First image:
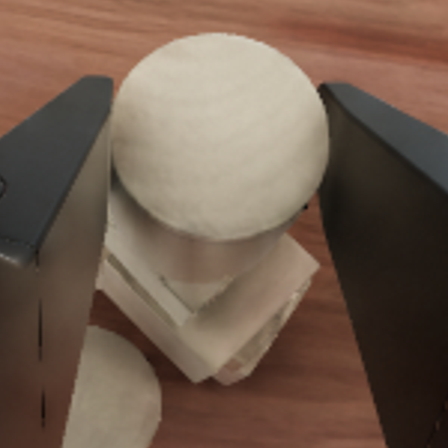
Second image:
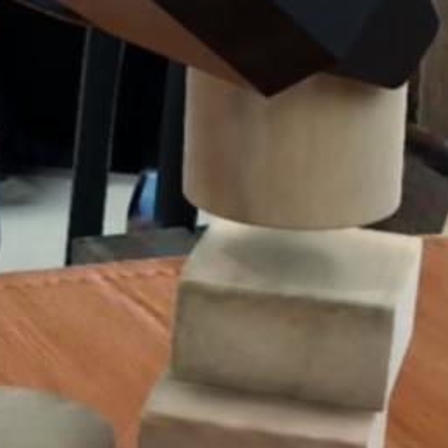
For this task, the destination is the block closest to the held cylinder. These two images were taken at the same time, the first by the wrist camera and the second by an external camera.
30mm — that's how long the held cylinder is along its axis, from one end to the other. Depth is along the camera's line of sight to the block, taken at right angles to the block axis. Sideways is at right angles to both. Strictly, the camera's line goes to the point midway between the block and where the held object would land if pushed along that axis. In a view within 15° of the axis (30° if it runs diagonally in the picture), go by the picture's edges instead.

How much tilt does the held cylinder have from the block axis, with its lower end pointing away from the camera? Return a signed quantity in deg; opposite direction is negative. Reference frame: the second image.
-1
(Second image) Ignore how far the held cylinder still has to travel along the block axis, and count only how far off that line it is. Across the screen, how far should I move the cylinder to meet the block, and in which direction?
2 mm to the right
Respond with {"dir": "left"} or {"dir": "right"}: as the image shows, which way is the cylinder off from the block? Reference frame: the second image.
{"dir": "left"}
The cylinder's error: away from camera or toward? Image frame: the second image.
Toward the camera.
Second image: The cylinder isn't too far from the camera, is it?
No, it isn't.
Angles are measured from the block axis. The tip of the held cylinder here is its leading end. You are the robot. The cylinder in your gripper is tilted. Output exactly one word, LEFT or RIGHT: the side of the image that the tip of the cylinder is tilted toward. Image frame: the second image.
RIGHT
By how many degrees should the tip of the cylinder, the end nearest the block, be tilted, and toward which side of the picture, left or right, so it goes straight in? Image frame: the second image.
2° to the left
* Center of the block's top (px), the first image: (195, 198)
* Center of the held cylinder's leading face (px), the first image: (198, 197)
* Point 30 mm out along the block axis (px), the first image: (225, 132)
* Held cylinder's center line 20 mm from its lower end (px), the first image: (213, 156)
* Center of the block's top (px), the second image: (303, 254)
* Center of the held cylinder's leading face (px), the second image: (291, 197)
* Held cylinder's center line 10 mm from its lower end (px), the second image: (295, 125)
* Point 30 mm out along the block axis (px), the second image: (325, 39)
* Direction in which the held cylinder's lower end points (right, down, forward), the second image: [-0.05, 0.97, 0.25]
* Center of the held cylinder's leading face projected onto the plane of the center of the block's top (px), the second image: (285, 255)
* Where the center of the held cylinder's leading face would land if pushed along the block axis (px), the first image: (191, 212)
